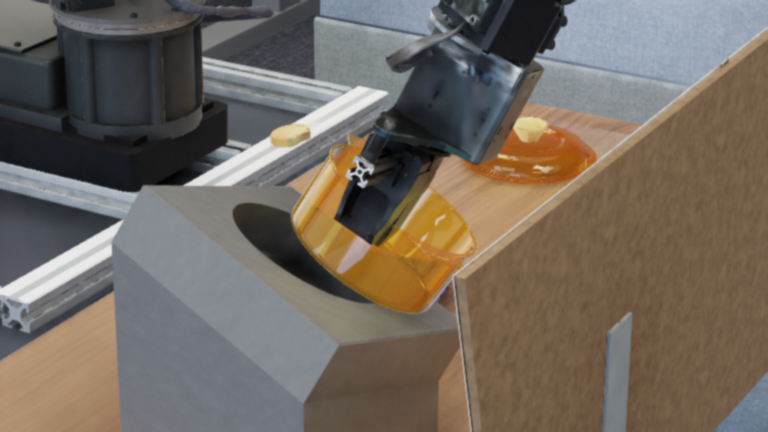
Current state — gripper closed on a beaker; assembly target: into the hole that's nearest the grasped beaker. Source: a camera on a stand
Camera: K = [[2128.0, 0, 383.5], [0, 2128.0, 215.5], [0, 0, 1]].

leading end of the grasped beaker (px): (359, 261)
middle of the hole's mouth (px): (309, 252)
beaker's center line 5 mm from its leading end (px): (365, 253)
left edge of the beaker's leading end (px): (291, 213)
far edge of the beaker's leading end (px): (372, 238)
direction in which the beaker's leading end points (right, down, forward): [-0.56, 0.77, 0.31]
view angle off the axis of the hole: 72.1°
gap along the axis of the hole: 5 mm
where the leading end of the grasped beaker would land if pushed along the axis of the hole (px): (354, 269)
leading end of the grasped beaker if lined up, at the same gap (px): (314, 244)
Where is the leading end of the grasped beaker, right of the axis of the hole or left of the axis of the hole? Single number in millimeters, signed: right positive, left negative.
22
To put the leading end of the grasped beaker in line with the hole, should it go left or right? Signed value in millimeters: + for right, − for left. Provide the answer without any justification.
-22
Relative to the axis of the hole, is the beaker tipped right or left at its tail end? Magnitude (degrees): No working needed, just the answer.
4.5° right
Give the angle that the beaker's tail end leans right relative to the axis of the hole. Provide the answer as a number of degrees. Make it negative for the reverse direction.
4.5
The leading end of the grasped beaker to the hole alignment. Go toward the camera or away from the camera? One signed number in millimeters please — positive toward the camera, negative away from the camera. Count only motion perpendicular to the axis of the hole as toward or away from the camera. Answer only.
13
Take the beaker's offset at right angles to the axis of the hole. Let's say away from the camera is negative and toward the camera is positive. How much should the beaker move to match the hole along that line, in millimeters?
+13 mm
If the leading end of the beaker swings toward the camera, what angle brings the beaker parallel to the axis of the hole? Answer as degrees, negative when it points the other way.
2.2
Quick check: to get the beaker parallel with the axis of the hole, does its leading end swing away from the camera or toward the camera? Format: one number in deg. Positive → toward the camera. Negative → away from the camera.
2.2
